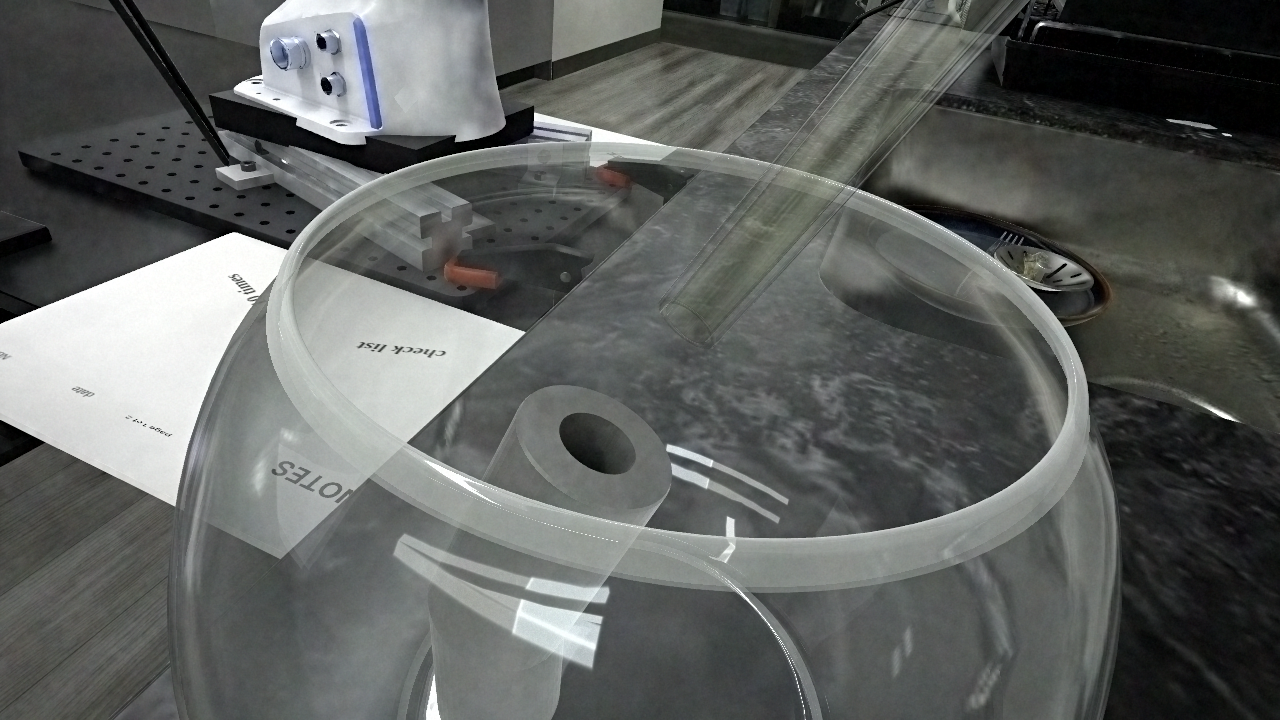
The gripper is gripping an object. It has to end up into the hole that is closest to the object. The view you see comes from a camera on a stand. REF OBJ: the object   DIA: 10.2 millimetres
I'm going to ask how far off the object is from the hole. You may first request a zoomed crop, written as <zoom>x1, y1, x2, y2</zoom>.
<zoom>420, 0, 900, 480</zoom>
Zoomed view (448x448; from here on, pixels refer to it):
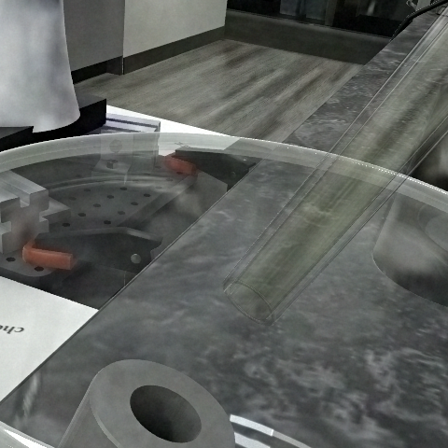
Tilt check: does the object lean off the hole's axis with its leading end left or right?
left
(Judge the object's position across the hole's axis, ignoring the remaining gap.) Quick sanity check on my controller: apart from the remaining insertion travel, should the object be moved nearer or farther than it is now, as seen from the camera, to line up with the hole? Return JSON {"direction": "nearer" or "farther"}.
{"direction": "nearer"}
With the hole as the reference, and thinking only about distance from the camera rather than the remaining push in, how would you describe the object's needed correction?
Closer to the camera
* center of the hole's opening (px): (166, 412)
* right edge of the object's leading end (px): (275, 323)
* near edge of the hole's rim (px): (152, 433)
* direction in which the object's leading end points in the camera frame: [-0.56, 0.67, 0.49]
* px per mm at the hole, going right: 6.5
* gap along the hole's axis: 19.0 mm
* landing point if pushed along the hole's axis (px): (193, 390)
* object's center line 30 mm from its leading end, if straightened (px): (361, 123)
